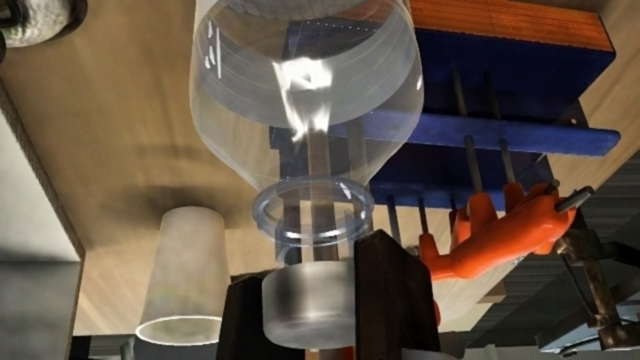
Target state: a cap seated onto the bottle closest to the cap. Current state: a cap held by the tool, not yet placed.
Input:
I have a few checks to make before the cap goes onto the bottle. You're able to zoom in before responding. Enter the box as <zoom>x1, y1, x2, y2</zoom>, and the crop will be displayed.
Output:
<zoom>230, 150, 440, 360</zoom>
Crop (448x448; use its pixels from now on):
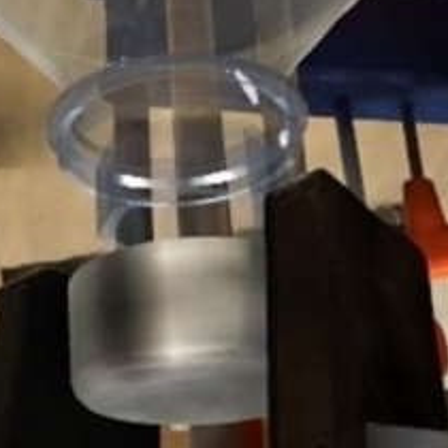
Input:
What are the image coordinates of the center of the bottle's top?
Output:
(196, 228)
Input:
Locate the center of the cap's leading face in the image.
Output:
(195, 285)
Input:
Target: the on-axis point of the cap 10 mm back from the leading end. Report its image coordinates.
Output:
(201, 381)
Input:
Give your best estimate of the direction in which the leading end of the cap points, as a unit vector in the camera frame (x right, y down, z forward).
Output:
[-0.05, -0.86, 0.50]
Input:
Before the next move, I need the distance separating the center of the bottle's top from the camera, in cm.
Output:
13.1 cm
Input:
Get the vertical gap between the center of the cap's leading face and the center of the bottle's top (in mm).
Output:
8.1 mm
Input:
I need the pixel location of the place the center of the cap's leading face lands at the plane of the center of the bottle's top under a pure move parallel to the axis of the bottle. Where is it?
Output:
(190, 214)
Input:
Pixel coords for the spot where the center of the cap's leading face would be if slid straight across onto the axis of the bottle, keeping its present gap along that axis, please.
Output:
(201, 298)
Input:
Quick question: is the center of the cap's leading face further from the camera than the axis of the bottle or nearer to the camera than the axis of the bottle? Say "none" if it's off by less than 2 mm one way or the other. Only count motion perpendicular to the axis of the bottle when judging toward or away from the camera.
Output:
nearer
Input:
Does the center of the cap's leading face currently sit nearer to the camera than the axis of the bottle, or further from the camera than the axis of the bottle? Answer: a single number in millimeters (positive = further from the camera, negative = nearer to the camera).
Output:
-4.0
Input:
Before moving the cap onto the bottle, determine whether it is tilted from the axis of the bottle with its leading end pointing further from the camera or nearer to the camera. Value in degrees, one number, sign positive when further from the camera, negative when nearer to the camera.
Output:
-1
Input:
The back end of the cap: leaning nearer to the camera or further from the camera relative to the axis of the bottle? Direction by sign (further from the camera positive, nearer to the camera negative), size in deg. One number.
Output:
1
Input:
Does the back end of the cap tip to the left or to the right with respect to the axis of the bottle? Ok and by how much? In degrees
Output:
left, 1°
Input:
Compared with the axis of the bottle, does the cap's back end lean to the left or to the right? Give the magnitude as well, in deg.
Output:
left, 1°
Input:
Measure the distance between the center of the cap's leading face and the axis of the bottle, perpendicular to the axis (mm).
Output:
4.0 mm
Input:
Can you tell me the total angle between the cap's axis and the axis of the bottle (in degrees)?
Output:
1°
